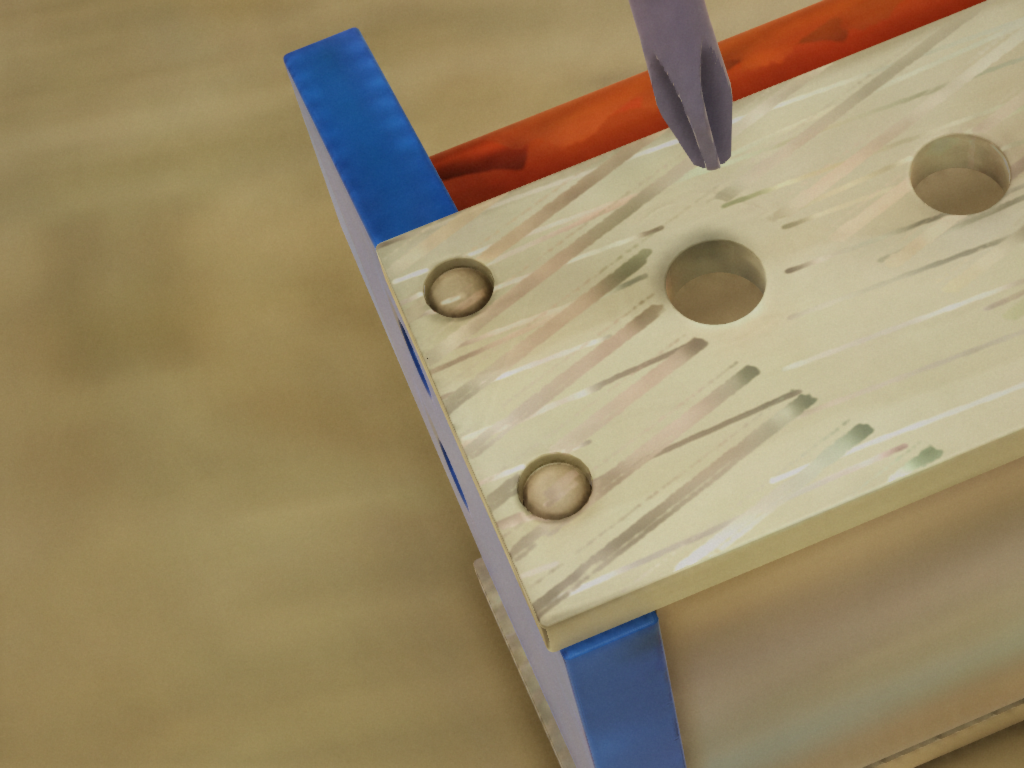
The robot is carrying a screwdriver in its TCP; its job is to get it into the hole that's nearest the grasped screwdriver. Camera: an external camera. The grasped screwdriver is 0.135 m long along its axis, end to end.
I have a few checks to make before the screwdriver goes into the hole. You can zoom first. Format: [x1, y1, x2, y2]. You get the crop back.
[490, 0, 1000, 510]
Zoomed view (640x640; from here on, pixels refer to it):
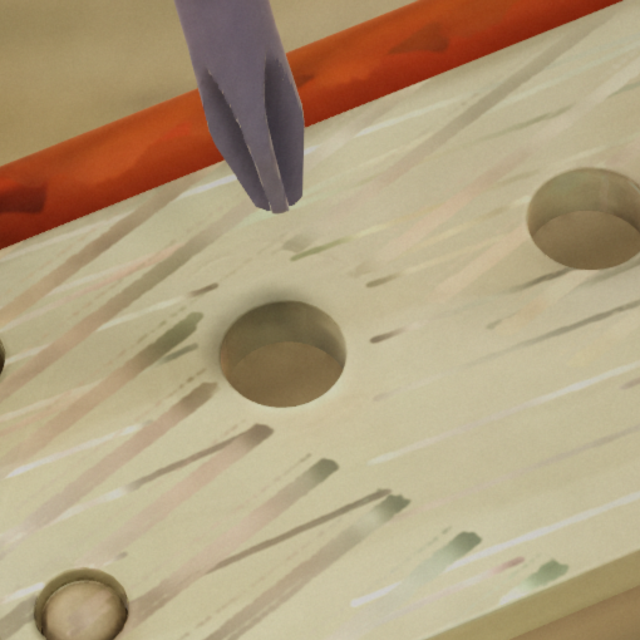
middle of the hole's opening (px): (283, 353)
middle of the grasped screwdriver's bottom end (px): (280, 202)
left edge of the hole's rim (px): (220, 360)
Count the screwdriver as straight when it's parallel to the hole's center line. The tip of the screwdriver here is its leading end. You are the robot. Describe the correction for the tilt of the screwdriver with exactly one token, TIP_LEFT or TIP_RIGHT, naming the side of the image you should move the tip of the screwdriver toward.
TIP_LEFT
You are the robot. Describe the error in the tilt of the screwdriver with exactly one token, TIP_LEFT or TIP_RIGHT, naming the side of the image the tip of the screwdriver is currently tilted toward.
TIP_RIGHT
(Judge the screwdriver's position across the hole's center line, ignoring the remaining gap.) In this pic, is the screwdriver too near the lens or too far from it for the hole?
Too far
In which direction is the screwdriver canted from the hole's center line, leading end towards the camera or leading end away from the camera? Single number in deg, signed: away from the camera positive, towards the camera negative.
-14
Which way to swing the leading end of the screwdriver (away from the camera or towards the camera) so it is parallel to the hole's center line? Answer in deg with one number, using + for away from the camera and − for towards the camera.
+14
